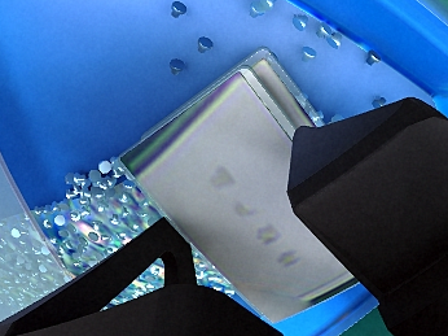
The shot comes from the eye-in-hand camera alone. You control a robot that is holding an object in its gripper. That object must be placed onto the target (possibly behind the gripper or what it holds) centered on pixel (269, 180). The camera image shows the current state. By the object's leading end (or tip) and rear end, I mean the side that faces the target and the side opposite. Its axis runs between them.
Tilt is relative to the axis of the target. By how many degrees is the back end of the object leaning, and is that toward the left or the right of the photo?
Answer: 3°, toward the left.

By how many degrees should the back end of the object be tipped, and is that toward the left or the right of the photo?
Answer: 3°, toward the right.

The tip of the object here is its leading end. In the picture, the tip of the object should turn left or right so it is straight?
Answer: left

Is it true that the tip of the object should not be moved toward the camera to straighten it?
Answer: No

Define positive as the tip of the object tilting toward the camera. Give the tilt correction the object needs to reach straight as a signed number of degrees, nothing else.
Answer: 7

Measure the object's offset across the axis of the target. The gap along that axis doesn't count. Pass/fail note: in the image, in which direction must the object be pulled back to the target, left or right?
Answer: Right

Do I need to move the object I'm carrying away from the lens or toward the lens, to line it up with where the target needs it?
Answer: I need to move it toward the lens.
